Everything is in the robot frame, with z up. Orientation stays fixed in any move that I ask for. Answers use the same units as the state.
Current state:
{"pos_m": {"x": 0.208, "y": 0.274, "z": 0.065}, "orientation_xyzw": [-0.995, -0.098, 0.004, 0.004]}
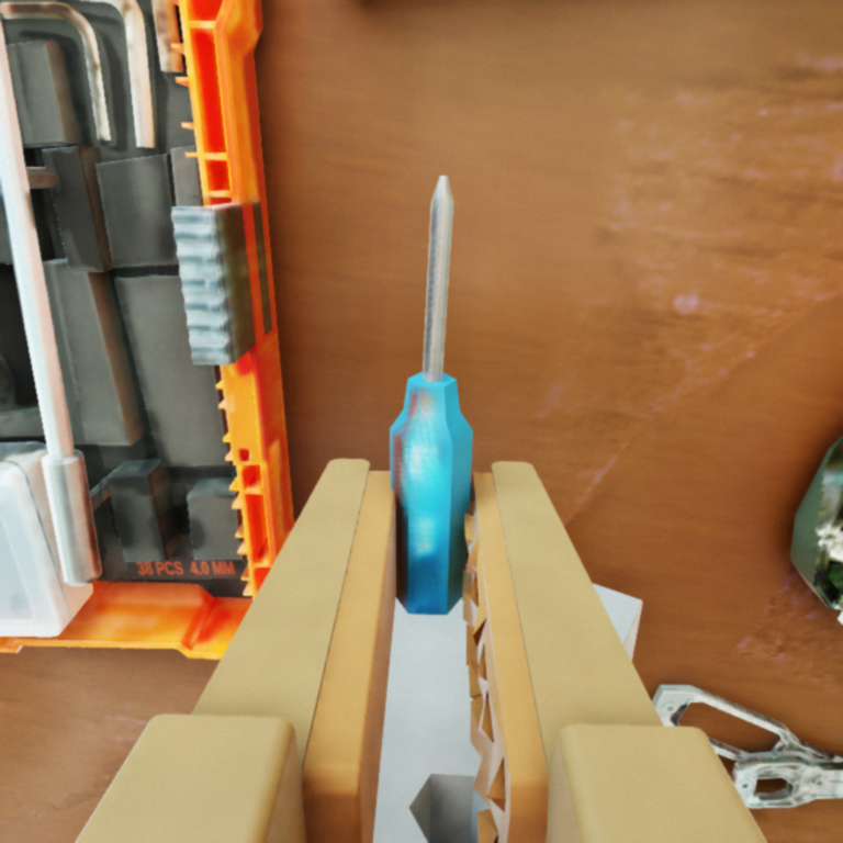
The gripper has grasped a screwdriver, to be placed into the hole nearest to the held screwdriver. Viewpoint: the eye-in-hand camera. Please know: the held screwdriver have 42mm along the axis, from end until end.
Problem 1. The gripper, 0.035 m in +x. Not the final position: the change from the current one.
{"x": 0.035, "y": 0.000, "z": 0.000}
